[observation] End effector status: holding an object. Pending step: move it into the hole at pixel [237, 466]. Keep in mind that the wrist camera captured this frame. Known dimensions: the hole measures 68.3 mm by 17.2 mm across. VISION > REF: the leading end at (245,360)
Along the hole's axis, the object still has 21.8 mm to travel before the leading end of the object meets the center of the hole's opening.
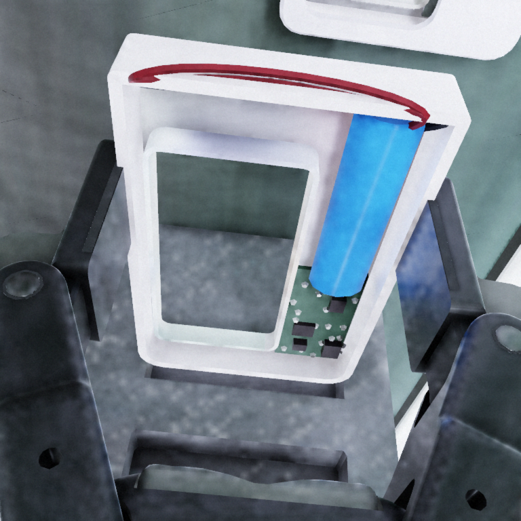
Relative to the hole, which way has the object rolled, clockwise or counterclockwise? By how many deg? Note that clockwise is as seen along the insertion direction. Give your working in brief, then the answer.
Across its leading end, its midline runs from (152,350) to (336,369)
Matched to the hole, that would run from (153,349) to (336,370)
So it's rolled about 1° counterclockwise
Final answer: Counterclockwise, 1°
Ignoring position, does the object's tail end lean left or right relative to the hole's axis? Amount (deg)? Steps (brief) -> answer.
Leading end at (245,360)
50 mm back along its center line: (264,246)
If it were straight, that would be at (262,248)
The difference has a component of 0.8 px right
At about 4.16 px/mm, that's 0.8 / 4.16 = 0.2 mm
Its tail end leans asin(0.2 / 50) = 0° that way
Final answer: 0°
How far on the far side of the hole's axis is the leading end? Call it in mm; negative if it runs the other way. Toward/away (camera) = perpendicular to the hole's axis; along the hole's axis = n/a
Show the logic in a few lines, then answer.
Leading end at (245,360), hole at (237,466)
Gap along the axis ≈ 21.8 mm
Pushed straight in, it lands at (239,395)
Its miss has a component of 71.0 px away from the camera
Scale that way ≈ 2.94 px/mm
Offset = 71.0 / 2.94 = 24.1 mm
Final answer: 24.1
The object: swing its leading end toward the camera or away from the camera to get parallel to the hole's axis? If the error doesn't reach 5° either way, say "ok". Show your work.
If it were straight, the object would be seen about 32° from end-on
It's seen about 33° from end-on
Its tail end leans 33 - 32 = 1° away from the camera, so its leading end points toward the camera
Final answer: ok
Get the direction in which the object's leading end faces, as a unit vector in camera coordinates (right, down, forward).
[-0.11, 0.68, 0.73]
